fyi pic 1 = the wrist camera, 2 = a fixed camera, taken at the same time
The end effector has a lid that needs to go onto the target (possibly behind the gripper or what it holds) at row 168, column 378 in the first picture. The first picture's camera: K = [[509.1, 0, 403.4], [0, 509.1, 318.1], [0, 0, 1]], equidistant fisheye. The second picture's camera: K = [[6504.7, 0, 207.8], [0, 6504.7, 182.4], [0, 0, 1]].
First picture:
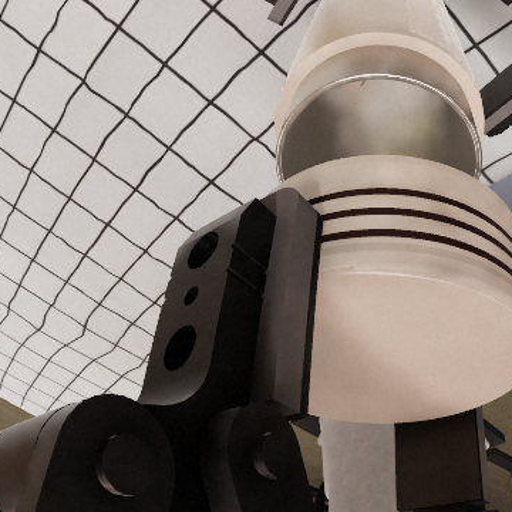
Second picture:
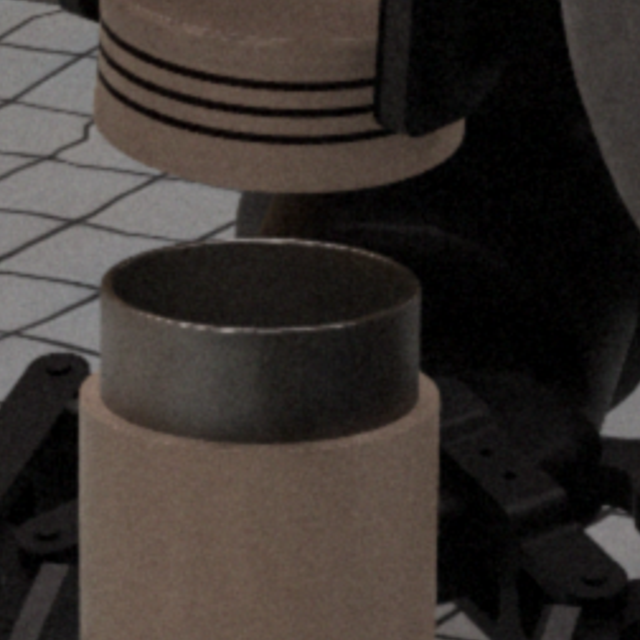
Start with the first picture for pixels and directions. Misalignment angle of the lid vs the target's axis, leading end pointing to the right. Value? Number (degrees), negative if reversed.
0.2
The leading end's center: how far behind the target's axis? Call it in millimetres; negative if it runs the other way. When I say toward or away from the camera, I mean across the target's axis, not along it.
5.6
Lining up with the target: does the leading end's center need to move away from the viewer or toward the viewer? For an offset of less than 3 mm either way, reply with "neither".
Toward
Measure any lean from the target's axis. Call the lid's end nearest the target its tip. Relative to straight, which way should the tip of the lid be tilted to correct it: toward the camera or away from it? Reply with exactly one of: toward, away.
away
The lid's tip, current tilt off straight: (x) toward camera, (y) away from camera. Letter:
x
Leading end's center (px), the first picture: (382, 262)
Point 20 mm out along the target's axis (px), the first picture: (378, 215)
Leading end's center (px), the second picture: (278, 119)
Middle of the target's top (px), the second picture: (260, 282)
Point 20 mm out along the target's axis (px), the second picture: (261, 170)
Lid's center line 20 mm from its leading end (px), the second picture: (284, 10)
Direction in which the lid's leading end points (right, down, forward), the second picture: [-0.04, 0.92, 0.39]
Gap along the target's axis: 30.3 mm
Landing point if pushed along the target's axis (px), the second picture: (277, 290)
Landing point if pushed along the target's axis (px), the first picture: (382, 185)
